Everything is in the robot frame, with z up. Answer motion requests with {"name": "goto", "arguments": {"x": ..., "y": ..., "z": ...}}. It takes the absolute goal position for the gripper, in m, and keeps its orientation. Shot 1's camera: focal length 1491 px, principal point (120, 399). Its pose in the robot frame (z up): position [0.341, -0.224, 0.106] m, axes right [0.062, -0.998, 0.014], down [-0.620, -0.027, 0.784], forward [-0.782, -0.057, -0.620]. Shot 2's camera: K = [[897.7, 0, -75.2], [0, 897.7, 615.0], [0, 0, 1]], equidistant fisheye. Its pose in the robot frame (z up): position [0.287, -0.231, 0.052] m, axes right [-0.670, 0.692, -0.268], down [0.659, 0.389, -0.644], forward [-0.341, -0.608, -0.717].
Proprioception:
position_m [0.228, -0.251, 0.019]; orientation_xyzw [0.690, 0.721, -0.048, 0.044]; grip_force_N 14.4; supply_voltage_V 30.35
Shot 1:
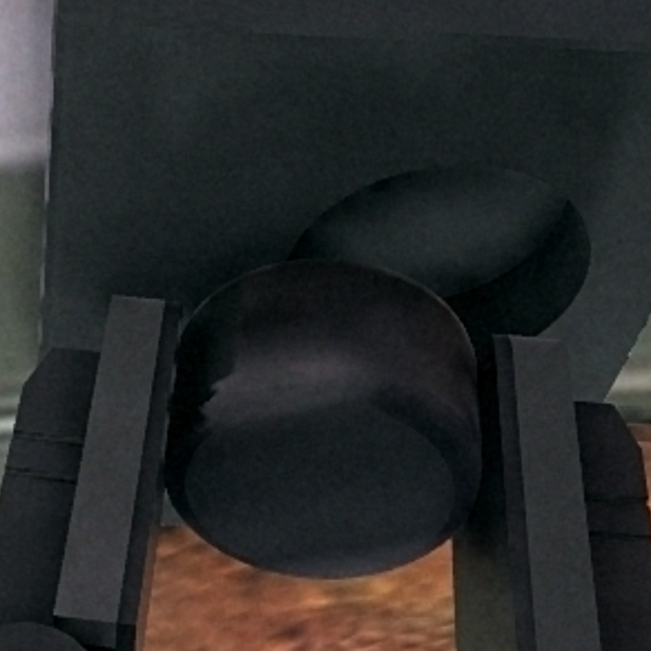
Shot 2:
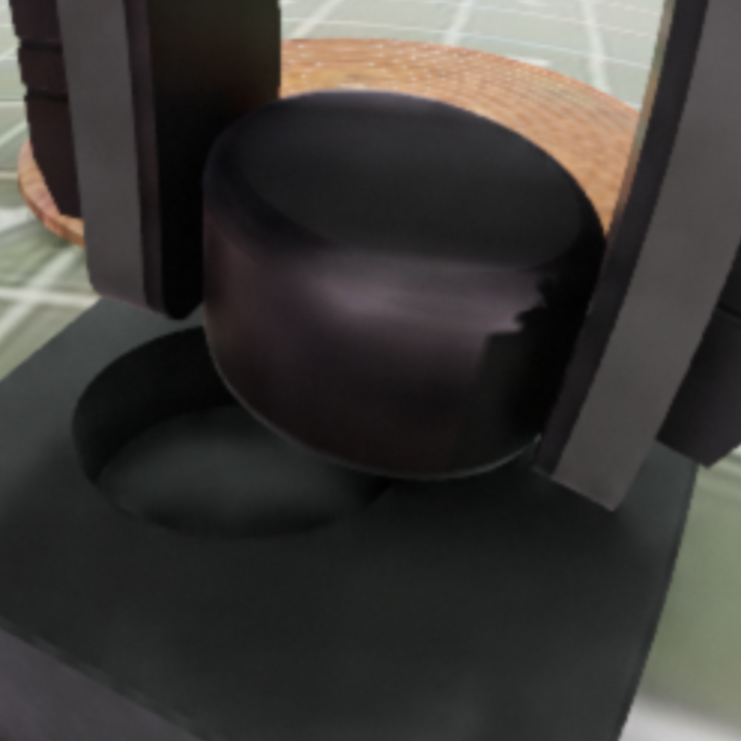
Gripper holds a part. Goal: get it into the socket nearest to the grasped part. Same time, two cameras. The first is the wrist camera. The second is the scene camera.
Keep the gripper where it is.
{"name": "goto", "arguments": {"x": 0.228, "y": -0.251, "z": 0.019}}
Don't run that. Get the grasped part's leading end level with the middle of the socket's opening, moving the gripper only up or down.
{"name": "goto", "arguments": {"x": 0.228, "y": -0.251, "z": 0.012}}
